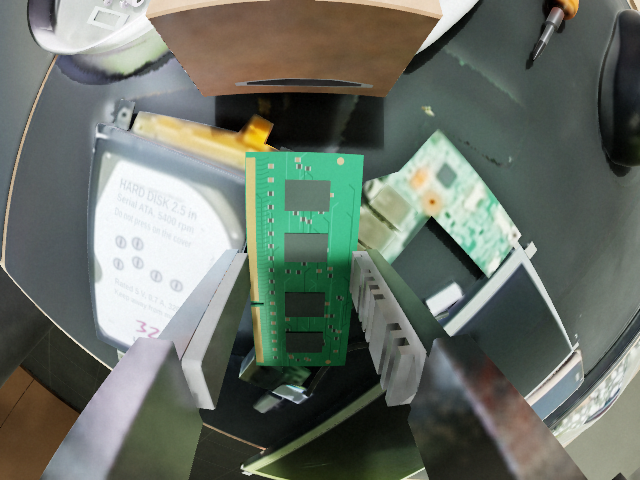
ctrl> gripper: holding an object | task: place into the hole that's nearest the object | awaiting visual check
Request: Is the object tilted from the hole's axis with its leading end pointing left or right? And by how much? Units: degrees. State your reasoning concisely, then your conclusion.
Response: Leading end at [304, 152]
50 mm back along its center line: [301, 323]
If it were straight, that would be at [305, 345]
The difference has a component of 4.0 px left
At about 3.51 px/mm, that's 4.0 / 3.51 = 1.1 mm
Its tail end leans asin(1.1 / 50) = 1° that way, so its leading end points right
Answer: Right, 1°
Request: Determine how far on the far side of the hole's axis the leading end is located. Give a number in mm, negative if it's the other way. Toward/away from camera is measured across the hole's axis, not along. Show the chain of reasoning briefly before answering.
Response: Leading end at [304, 152], hole at [304, 82]
Gap along the axis ≈ 19.9 mm
Pushed straight in, it lands at [305, 83]
Its miss has a component of 0.7 px to the far side
Scale that way ≈ 1.73 px/mm
Offset = 0.7 / 1.73 = 0.4 mm
Answer: 0.4
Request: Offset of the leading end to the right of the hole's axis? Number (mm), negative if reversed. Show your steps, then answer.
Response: Leading end at [304, 152], hole at [304, 82]
Gap along the axis ≈ 19.9 mm
Pushed straight in, it lands at [305, 83]
Its miss has a component of 1.6 px right
Scale that way ≈ 3.74 px/mm
Offset = 1.6 / 3.74 = 0.4 mm
Answer: 0.4
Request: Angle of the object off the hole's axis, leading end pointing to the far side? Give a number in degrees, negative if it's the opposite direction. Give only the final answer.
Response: -15
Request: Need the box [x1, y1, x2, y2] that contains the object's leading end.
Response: [245, 151, 363, 155]
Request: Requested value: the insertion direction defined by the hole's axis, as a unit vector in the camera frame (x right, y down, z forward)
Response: [0.00, -1.00, -0.05]
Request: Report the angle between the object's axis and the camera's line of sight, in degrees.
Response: 90°
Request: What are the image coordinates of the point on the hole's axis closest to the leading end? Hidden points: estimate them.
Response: [303, 151]
